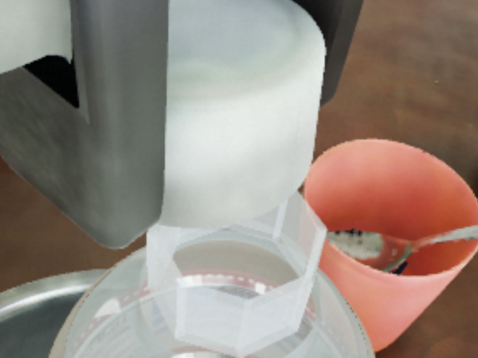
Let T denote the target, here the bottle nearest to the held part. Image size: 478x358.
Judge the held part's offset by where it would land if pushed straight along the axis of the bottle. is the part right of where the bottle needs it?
no

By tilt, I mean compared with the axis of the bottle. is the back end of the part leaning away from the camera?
yes

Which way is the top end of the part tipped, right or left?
It's tipped left.

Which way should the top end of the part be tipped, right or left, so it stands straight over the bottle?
It should be tipped right.

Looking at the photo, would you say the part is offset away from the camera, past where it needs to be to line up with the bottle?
Yes

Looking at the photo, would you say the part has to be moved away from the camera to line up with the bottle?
No

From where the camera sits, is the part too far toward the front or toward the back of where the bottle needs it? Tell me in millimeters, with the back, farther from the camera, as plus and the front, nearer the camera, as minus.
+6 mm
